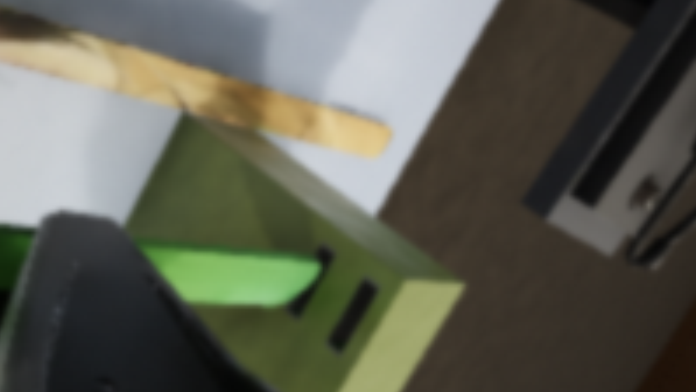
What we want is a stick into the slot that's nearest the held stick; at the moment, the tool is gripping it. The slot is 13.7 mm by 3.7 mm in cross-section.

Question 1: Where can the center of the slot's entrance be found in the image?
[309, 281]
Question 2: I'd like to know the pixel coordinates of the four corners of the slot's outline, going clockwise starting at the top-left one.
[320, 244], [334, 255], [299, 318], [285, 307]
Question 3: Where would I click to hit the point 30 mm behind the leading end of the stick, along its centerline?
[204, 273]
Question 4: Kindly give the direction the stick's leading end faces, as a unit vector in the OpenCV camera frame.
[0.51, 0.07, 0.86]
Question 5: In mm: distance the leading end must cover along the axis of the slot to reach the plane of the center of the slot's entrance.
0 mm
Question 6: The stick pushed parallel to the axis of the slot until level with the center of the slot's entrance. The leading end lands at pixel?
[306, 281]
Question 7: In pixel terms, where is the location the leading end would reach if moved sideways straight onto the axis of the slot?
[309, 281]
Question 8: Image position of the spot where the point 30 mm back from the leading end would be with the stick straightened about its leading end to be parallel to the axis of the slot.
[200, 276]
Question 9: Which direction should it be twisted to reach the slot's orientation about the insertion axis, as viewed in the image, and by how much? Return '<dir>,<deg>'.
counterclockwise,16.3
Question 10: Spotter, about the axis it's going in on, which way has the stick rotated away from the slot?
Clockwise
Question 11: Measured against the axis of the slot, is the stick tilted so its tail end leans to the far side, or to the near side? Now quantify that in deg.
Near side, 1.3°
